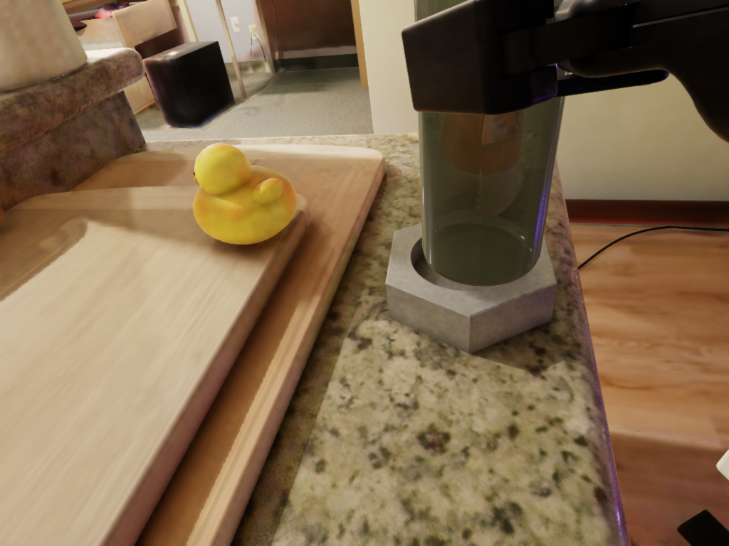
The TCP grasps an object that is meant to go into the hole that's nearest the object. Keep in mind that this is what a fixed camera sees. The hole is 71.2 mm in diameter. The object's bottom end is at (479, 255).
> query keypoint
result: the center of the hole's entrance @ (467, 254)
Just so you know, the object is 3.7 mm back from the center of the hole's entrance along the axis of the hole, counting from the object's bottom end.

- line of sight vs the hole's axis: 54 deg
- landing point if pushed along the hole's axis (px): (479, 260)
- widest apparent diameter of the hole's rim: 116 px
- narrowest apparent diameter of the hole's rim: 68 px
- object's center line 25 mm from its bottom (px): (481, 221)
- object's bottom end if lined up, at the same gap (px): (467, 249)
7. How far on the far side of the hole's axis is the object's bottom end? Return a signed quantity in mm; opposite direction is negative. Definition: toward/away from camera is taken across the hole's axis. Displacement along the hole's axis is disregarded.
-7
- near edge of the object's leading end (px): (479, 288)
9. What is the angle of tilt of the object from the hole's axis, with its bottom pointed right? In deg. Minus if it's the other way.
-1
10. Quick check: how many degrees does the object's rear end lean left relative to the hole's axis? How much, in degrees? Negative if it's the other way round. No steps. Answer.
-1
